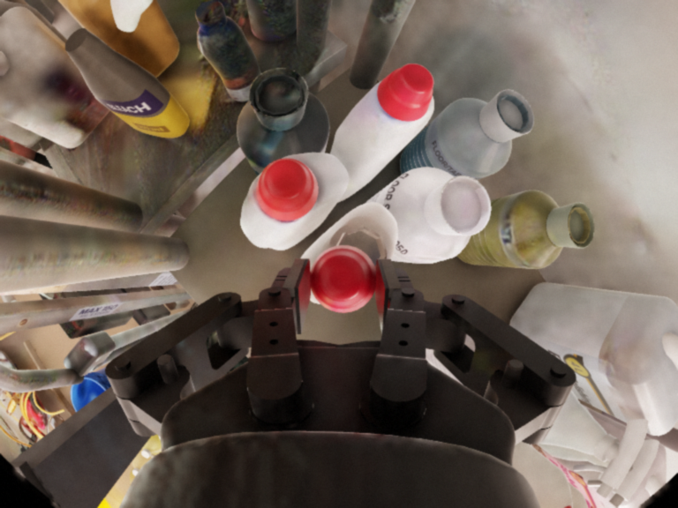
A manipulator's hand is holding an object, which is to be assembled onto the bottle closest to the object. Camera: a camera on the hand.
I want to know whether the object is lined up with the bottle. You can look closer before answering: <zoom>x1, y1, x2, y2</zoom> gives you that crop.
<zoom>270, 200, 460, 390</zoom>
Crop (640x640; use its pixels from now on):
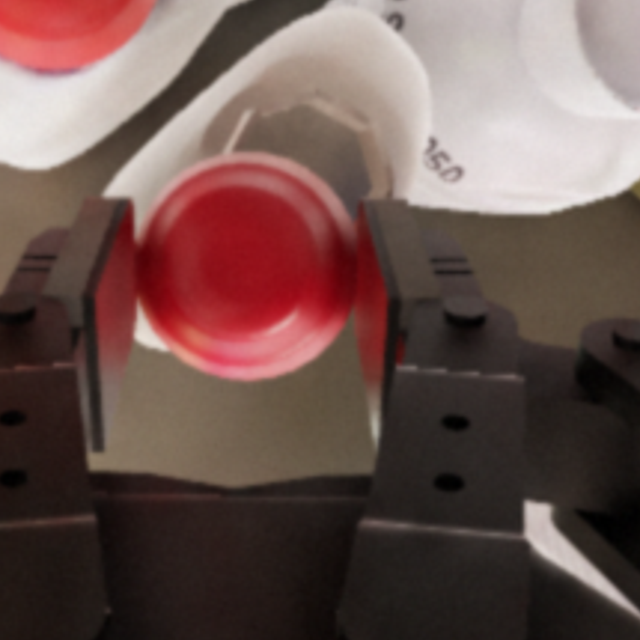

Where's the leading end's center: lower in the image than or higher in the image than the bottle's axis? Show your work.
Leading end at (246, 265), bottle at (310, 179)
Gap along the axis ≈ 3.7 mm
Pushed straight on, it lands at (243, 263)
Its miss has a component of 83.7 px toward the bottom of the picture
Scale that way ≈ 6.34 px/mm
Offset = 83.7 / 6.34 = 13.2 mm
Answer: Lower

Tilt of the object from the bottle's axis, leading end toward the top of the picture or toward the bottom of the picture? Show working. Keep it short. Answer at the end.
Leading end at (246, 265)
20 mm back along its center line: (241, 264)
If it were straight, that would be at (265, 277)
The difference has a component of 13.6 px toward the top of the picture
At about 7.34 px/mm, that's 13.6 / 7.34 = 1.9 mm
Its tail end leans asin(1.9 / 20) = 5° that way, so its leading end points toward the bottom of the picture
Answer: Down

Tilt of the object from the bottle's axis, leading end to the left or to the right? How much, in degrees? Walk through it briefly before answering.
Leading end at (246, 265)
20 mm back along its center line: (241, 264)
If it were straight, that would be at (265, 277)
The difference has a component of 23.5 px to the left
At about 7.31 px/mm, that's 23.5 / 7.31 = 3.2 mm
Its tail end leans asin(3.2 / 20) = 9° that way, so its leading end points to the right
Answer: Right, 9°

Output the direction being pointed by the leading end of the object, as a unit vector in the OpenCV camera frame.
[0.05, 0.09, 1.00]
